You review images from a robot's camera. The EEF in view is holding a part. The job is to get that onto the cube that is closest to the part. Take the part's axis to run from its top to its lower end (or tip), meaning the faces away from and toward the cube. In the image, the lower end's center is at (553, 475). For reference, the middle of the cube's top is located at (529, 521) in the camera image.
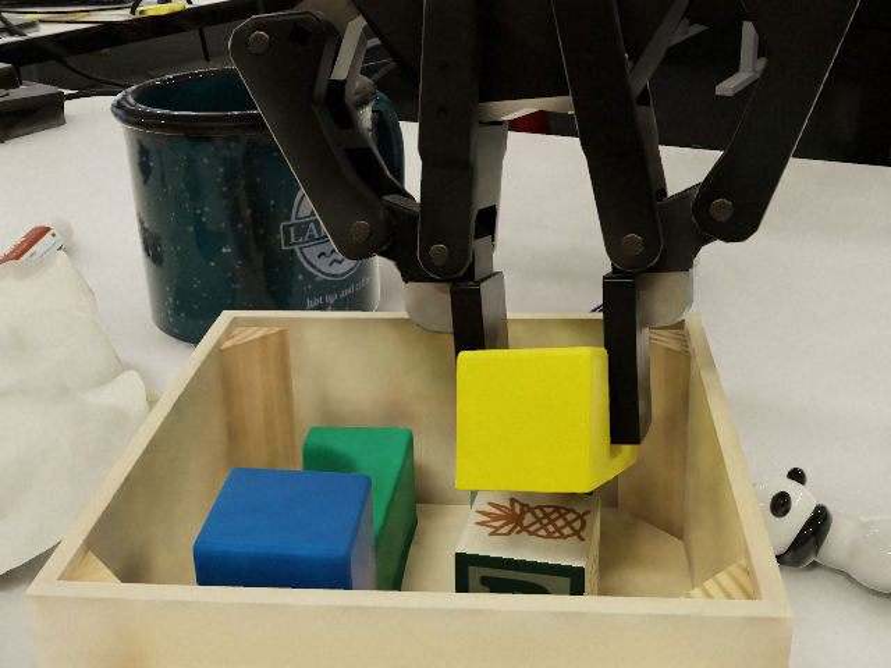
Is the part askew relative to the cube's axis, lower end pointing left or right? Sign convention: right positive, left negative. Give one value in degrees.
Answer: 1.1

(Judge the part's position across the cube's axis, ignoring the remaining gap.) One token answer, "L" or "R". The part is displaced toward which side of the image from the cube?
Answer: R

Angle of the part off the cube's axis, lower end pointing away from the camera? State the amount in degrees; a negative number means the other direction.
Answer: -24.2

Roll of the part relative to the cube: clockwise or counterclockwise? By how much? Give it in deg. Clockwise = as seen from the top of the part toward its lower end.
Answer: Clockwise, 3.3°

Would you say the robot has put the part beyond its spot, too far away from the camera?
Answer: No

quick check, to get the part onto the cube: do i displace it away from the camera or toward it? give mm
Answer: away from the camera, 2.9 mm

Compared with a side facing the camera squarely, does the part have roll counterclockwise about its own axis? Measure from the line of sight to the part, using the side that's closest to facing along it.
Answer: No

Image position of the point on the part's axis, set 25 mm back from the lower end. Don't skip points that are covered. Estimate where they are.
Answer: (551, 365)

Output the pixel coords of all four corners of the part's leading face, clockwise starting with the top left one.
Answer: (452, 490), (524, 461), (637, 463), (591, 494)

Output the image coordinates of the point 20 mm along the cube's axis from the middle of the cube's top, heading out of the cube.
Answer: (529, 447)

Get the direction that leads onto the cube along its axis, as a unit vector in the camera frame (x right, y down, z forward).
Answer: [0.04, 0.92, 0.40]

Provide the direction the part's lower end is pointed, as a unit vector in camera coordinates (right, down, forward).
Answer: [0.02, 1.00, -0.01]

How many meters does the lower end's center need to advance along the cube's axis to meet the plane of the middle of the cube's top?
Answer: 0.0143 m

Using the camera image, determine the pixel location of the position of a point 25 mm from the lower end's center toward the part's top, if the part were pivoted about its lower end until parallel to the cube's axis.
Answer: (554, 376)

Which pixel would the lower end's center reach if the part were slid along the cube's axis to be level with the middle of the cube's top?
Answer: (553, 528)
